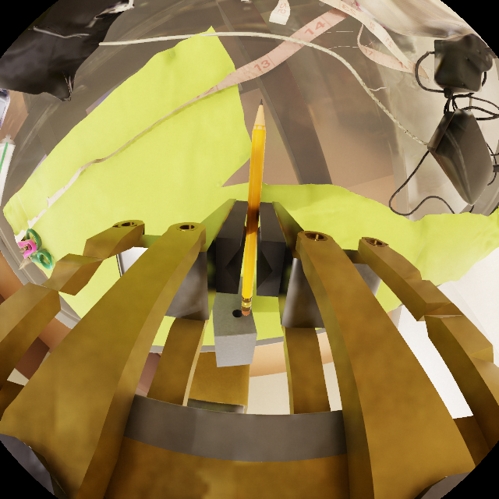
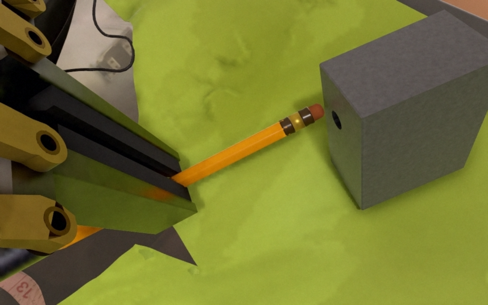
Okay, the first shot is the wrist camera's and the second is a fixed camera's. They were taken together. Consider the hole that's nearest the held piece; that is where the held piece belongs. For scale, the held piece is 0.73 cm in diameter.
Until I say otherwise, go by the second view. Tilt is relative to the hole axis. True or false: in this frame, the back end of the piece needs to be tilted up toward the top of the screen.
True
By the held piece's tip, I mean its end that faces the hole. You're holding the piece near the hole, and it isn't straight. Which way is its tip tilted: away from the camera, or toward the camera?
toward
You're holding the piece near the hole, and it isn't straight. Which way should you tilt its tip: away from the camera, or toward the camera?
away
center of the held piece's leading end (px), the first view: (245, 313)
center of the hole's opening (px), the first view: (237, 313)
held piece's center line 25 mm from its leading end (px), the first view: (247, 287)
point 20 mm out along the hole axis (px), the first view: (238, 295)
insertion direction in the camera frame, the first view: [-0.07, 0.84, 0.54]
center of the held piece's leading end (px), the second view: (322, 108)
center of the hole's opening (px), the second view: (336, 120)
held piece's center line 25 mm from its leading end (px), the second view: (267, 136)
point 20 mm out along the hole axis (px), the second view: (290, 139)
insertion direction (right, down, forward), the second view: [0.92, -0.39, -0.02]
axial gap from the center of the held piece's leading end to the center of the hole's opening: 3.0 mm
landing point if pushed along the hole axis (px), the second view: (329, 105)
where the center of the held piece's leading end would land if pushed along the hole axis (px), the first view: (245, 316)
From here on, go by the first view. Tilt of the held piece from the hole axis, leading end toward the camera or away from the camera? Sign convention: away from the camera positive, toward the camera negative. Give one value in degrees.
-7
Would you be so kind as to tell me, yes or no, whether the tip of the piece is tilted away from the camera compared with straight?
No
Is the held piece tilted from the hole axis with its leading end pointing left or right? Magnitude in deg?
right, 1 degree
